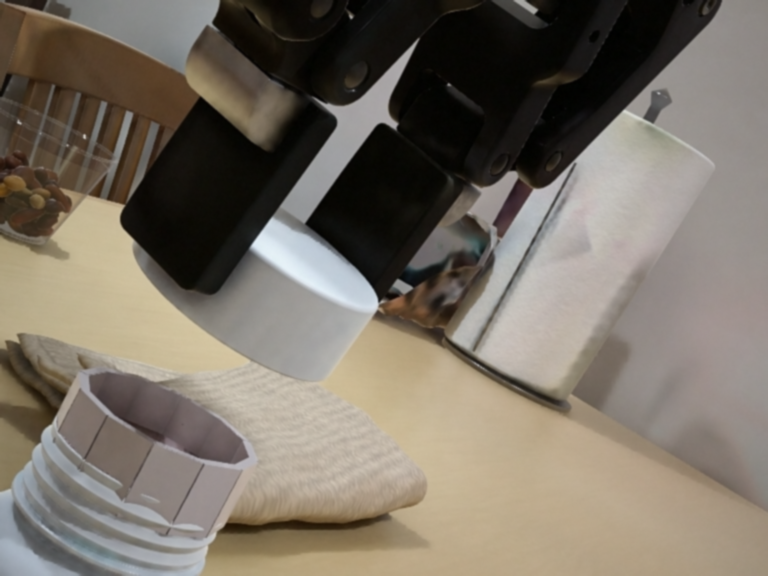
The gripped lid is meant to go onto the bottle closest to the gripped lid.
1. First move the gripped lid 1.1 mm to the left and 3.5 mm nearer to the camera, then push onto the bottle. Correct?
Not yet. That move goes the wrong way. Swing the gripped lid's upper end 7° to the left and 6° further from the camera, pivoting on its leading end. Move the gripped lid 1.1 mm to the left and 3.5 mm further from the camera. Then push it straight on.
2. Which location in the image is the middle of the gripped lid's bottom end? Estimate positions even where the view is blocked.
[233, 307]
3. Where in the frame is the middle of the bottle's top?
[169, 415]
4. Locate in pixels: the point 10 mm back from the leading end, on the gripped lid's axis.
[263, 265]
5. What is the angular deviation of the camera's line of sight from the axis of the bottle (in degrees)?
74°
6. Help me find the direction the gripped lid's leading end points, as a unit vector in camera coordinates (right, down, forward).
[-0.58, 0.79, 0.20]
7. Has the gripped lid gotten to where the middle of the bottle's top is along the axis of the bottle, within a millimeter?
No
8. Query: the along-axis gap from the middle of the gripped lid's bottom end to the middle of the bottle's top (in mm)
25.2 mm
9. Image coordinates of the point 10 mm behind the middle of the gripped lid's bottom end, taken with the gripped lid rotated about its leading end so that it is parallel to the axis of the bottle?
[257, 260]
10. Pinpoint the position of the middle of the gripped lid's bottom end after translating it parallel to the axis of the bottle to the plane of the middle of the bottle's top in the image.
[172, 423]
